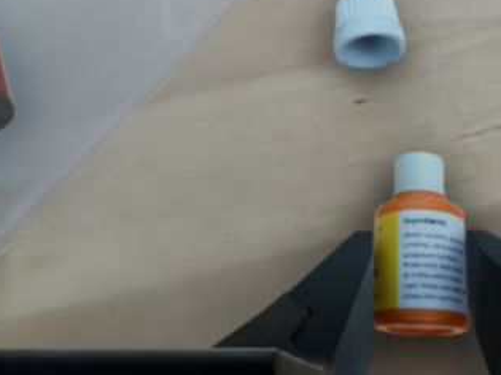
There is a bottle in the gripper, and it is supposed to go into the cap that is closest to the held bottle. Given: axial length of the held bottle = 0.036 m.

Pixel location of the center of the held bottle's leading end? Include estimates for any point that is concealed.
[418, 162]
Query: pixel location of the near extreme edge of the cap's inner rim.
[367, 35]
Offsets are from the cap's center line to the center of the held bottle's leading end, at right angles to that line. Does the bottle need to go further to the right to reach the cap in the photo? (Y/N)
N
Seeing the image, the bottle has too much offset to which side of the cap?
The right
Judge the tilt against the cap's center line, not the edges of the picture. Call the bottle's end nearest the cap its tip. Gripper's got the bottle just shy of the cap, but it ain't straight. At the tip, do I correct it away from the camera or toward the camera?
Toward
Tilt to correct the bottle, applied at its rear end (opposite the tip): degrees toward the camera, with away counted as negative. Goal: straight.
-6.0°
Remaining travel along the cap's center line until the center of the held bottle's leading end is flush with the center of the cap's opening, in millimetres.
29 mm
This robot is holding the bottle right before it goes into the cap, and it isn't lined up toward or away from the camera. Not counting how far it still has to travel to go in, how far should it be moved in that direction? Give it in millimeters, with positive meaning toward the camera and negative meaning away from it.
+2 mm
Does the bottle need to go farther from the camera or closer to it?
Closer to the camera, by 2 mm.
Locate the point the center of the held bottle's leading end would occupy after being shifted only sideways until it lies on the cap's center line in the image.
[383, 163]
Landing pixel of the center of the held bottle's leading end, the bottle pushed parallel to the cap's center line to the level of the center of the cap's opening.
[402, 51]
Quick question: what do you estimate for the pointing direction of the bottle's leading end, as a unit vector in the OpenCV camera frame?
[0.05, -0.90, 0.43]
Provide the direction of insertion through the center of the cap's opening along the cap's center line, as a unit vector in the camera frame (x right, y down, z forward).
[-0.09, -0.93, 0.35]
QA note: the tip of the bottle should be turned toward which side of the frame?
Left
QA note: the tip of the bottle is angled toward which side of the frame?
Right
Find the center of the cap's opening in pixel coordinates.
[370, 51]
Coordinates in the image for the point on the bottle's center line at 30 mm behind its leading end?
[419, 298]
